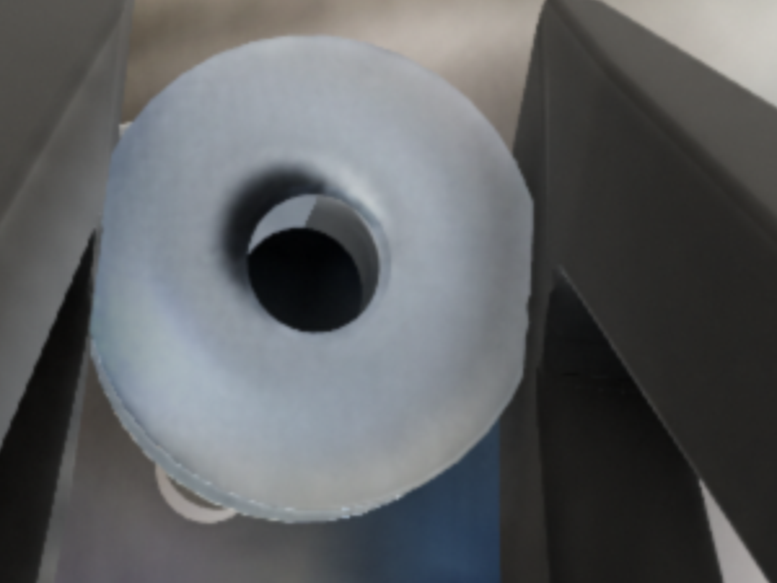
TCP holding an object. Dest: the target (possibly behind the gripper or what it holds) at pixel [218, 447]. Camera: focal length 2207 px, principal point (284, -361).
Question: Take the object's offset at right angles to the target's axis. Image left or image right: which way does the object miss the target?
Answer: Image right

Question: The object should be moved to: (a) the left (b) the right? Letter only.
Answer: a

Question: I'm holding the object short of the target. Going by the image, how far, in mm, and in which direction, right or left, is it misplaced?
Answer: 3.7 mm, right

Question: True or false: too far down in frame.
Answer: False

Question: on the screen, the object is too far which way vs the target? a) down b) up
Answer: b
